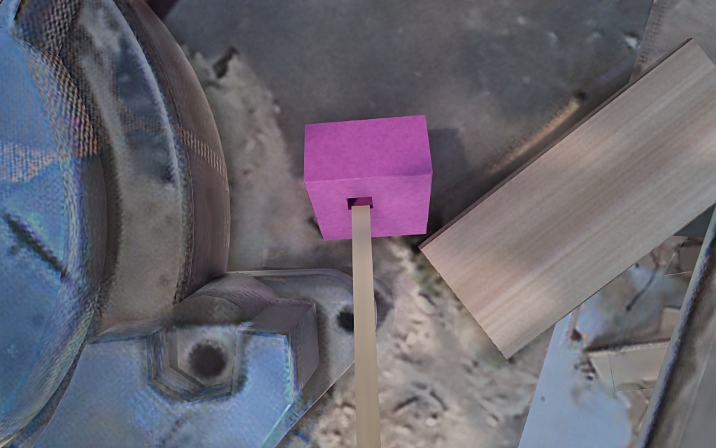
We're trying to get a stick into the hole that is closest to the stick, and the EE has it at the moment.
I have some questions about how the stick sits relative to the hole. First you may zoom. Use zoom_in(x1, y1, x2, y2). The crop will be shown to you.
zoom_in(300, 170, 400, 270)
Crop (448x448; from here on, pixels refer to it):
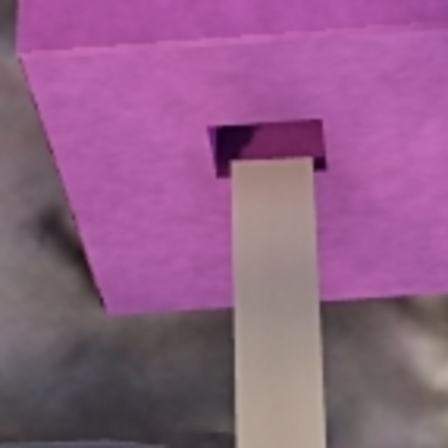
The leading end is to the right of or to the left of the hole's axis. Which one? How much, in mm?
0.4 mm right
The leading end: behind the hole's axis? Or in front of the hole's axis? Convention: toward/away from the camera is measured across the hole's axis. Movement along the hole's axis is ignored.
Behind
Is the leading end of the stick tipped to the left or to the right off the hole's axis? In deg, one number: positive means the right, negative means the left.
0.4
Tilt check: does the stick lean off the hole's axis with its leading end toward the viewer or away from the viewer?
Away
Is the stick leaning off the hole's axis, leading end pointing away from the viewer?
Yes
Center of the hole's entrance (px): (268, 149)
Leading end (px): (273, 179)
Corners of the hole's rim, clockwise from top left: (206, 126), (321, 118), (327, 170), (217, 178)
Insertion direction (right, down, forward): [-0.03, -0.88, 0.47]
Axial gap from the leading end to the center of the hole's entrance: 2.4 mm
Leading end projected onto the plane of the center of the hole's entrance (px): (272, 158)
